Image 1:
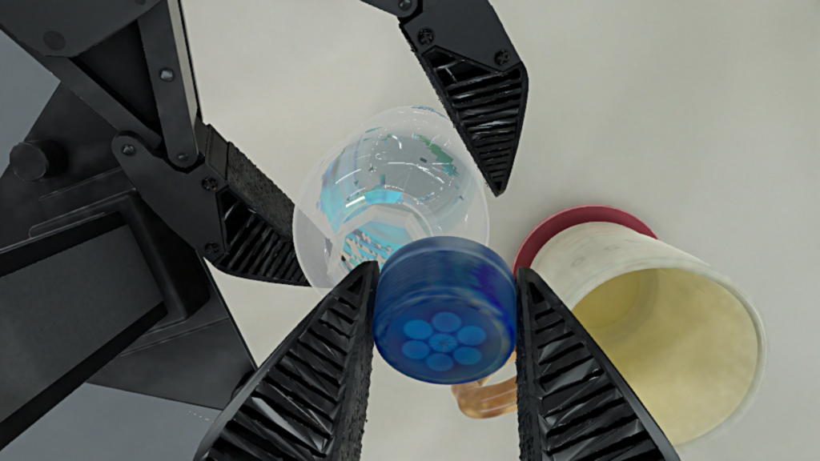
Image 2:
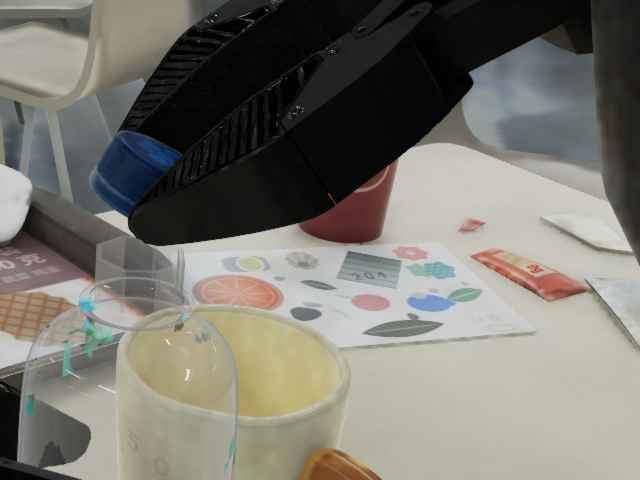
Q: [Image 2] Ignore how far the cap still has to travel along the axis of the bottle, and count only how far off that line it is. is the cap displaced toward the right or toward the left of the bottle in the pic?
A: toward the left

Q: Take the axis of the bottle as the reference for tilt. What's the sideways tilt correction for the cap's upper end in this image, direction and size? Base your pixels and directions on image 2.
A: Left, 25°

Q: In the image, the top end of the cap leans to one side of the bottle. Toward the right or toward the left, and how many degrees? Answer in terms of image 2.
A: Toward the right, 25°

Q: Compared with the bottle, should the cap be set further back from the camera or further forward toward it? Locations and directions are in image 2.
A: Further forward

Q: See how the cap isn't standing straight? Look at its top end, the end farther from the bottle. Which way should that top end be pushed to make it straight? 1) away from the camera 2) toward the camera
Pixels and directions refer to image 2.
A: 2

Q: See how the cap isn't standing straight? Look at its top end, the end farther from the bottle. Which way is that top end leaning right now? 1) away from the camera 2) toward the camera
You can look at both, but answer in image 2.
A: 1
